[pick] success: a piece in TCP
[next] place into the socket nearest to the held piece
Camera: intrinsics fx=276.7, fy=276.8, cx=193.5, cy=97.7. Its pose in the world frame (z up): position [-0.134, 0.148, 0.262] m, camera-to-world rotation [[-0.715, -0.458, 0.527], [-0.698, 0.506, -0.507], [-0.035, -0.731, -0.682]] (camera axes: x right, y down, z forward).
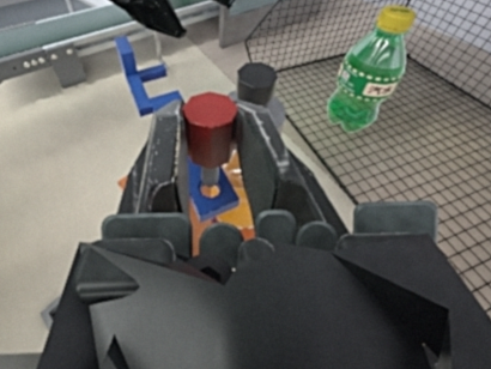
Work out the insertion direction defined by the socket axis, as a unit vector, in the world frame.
[0.00, 0.00, -1.00]

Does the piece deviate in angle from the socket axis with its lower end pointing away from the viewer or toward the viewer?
toward

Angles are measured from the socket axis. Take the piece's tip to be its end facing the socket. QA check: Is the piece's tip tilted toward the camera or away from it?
The tip is tilted 5° toward the camera.

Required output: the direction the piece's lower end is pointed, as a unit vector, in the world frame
[-0.05, 0.06, -1.00]

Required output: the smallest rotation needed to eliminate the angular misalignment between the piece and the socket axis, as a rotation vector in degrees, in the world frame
[-3, -3, 0]

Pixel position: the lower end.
[209, 183]

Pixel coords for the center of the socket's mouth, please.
[210, 186]

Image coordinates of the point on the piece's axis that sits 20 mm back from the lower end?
[209, 152]

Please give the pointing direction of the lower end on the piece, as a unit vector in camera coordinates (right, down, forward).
[0.03, 0.78, 0.62]

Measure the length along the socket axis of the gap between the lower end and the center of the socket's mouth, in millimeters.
2.5

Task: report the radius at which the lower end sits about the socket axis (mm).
0.2
